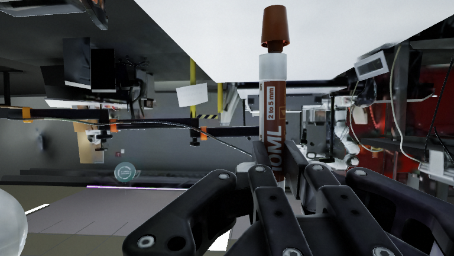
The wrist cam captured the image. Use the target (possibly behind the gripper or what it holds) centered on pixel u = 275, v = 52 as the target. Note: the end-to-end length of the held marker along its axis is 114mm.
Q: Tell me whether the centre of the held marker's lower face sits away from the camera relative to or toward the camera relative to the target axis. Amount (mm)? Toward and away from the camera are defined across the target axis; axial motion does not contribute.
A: Can't tell exactly from this view: somewhere between 11.0 mm toward and 0.0 mm. I'd look again from closer, or from another side.

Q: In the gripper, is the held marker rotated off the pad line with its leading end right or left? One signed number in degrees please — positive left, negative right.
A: 0
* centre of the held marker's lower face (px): (272, 55)
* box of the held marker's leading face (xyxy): [258, 52, 286, 57]
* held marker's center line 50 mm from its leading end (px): (272, 132)
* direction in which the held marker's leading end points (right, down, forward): [-0.02, -0.99, -0.13]
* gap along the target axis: 3.0 mm
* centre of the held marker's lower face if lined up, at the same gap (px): (275, 57)
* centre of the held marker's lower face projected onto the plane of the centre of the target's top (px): (272, 50)
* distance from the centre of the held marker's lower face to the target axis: 5.9 mm
